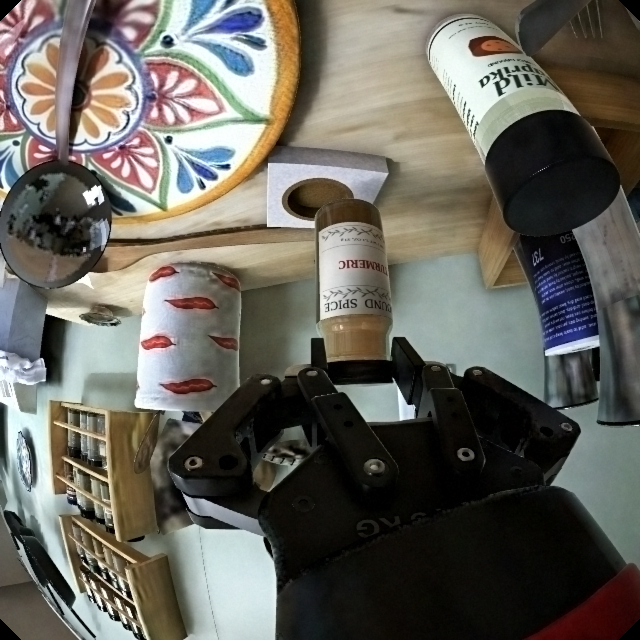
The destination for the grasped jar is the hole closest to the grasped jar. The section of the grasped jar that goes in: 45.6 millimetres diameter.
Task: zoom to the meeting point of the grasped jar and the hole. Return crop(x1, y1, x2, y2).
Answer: crop(210, 40, 550, 380)
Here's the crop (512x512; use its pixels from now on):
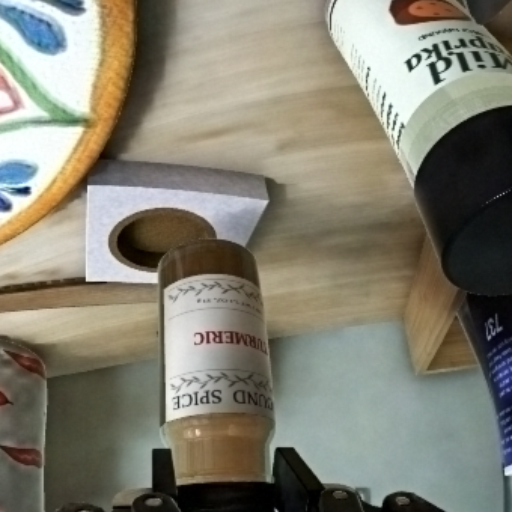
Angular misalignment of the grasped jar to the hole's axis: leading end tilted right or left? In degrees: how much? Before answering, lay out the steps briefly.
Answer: Leading end at [207, 265]
50 mm back along its center line: [214, 366]
If it were straight, that would be at [216, 366]
The difference has a component of 2.7 px left
At about 2.43 px/mm, that's 2.7 / 2.43 = 1.1 mm
Its rear end leans asin(1.1 / 50) = 1° that way, so its leading end points right
Answer: 1 degree right
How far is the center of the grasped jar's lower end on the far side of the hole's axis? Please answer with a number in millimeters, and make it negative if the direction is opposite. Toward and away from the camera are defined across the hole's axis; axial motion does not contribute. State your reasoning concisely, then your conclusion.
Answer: Leading end at [207, 265], hole at [162, 243]
Gap along the axis ≈ 27.3 mm
Pushed straight in, it lands at [202, 220]
Its miss has a component of 19.4 px to the near side
Scale that way ≈ 1.22 px/mm
Offset = 19.4 / 1.22 = 15.9 mm
Answer: -15.9
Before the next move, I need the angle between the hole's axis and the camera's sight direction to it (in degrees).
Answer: 52
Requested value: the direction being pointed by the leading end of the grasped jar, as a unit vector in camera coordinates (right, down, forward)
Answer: [-0.02, -0.97, 0.26]
